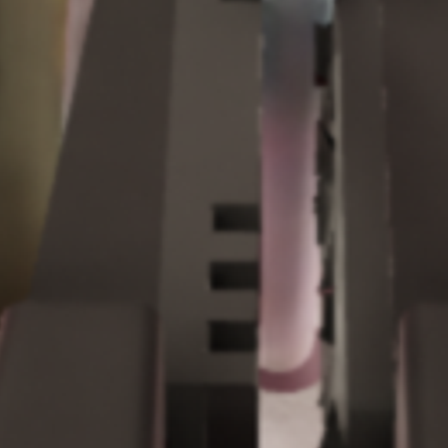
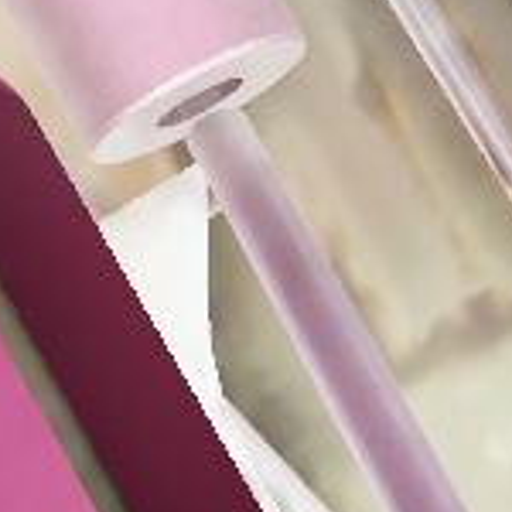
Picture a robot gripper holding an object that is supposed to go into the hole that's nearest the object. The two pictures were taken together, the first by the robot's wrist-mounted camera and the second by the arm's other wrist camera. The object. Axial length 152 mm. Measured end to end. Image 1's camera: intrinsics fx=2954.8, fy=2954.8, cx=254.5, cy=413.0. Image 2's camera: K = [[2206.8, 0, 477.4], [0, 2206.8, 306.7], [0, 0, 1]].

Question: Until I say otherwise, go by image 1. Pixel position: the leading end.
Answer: (278, 338)
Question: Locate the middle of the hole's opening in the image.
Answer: (279, 351)
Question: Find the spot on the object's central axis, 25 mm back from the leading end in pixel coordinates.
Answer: (280, 210)
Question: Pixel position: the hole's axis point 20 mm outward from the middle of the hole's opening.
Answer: (306, 149)
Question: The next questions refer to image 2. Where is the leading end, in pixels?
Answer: (216, 129)
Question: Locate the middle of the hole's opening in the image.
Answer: (200, 102)
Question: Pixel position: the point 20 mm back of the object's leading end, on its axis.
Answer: (335, 342)
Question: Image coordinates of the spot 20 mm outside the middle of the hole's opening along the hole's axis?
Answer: (332, 339)
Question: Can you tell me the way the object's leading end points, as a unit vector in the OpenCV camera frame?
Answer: [-0.46, -0.77, 0.44]
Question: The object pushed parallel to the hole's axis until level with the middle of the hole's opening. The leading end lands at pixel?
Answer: (199, 100)
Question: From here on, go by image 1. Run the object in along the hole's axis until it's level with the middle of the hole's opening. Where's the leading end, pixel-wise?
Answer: (275, 362)
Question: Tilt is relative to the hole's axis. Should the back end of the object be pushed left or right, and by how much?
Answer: Right, 2°
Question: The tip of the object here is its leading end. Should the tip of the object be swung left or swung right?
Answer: It should be swung left.
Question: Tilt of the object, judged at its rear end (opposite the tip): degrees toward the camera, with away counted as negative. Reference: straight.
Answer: 23°
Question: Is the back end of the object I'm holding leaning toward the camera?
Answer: Yes.
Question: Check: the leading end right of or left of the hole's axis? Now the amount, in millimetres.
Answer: 0 mm
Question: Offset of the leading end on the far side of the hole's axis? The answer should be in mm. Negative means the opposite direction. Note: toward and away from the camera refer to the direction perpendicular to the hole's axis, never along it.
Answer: -1
